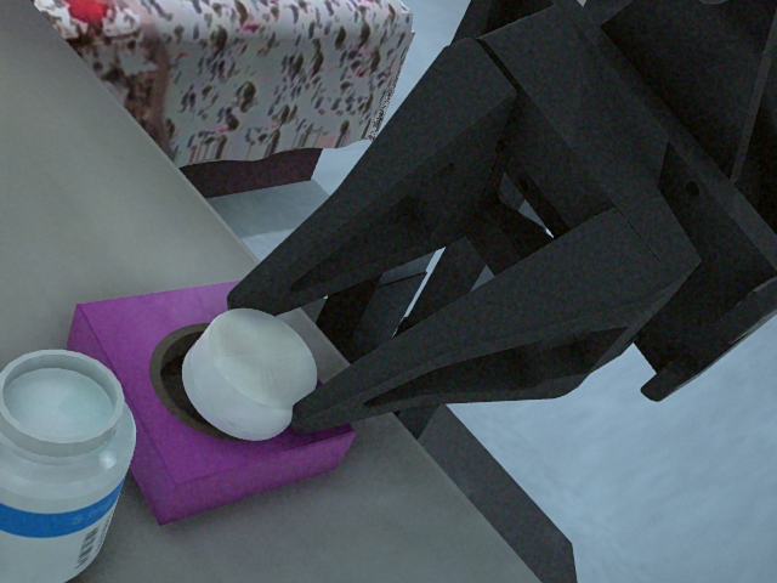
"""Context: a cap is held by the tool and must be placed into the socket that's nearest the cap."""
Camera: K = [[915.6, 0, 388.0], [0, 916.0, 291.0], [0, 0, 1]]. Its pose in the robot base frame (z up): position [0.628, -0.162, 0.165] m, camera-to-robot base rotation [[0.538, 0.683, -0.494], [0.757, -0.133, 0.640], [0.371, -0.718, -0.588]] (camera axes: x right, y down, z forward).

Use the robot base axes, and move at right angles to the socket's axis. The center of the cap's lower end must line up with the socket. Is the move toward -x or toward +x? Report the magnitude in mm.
-x, 5.0 mm
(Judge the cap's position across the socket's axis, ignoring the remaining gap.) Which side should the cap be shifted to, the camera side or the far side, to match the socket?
The far side, 4.0 mm.
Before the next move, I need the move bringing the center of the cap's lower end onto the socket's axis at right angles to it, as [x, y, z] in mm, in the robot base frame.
[-5.0, 0.6, 0.0]
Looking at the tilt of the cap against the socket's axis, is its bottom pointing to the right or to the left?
left
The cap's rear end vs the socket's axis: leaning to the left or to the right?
right
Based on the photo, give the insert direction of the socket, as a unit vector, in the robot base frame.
[0.00, 0.00, -1.00]
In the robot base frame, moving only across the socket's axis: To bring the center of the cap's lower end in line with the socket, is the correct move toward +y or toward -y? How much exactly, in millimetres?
+y, 0.6 mm
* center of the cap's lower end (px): (239, 387)
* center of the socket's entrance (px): (227, 378)
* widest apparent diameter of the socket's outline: 135 px
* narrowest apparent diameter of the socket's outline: 96 px
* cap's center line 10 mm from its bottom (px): (260, 361)
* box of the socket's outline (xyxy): [160, 330, 292, 431]
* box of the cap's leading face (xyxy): [182, 337, 293, 440]
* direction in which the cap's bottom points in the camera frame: [-0.55, 0.62, 0.56]
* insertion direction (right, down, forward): [-0.37, 0.72, 0.59]
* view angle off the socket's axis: 45°
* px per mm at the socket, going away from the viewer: 3.2
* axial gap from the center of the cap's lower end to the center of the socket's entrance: 2.9 mm
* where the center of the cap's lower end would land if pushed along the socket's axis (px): (235, 395)
